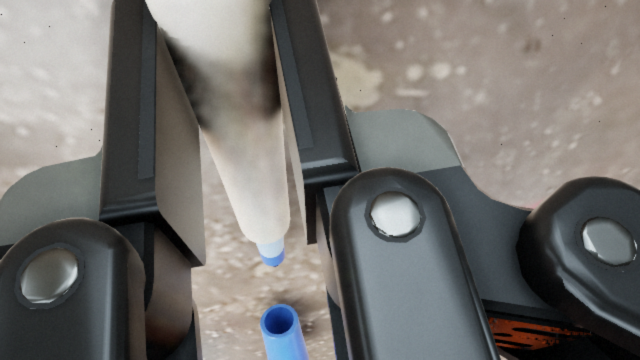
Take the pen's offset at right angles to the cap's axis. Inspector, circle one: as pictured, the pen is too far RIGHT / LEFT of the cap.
Right

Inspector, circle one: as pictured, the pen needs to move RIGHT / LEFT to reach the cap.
Left

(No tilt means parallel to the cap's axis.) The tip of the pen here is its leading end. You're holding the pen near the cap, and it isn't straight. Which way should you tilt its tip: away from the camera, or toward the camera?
toward

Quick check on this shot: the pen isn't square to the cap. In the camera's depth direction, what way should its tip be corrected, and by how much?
Toward the camera, 13°
